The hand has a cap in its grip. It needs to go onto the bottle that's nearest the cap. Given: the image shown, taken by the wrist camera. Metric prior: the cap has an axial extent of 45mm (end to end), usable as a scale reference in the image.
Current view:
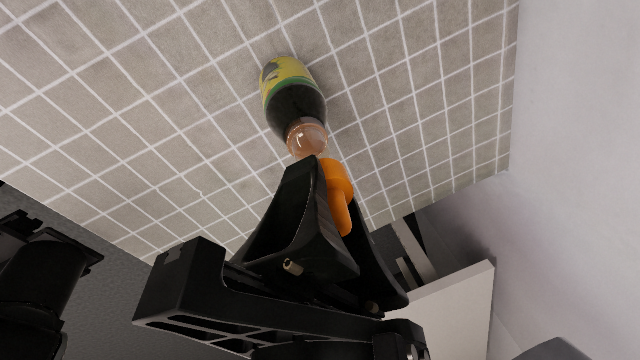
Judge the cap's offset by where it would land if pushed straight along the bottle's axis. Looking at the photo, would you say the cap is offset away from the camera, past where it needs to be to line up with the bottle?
No
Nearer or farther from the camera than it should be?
nearer
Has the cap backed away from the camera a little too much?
No
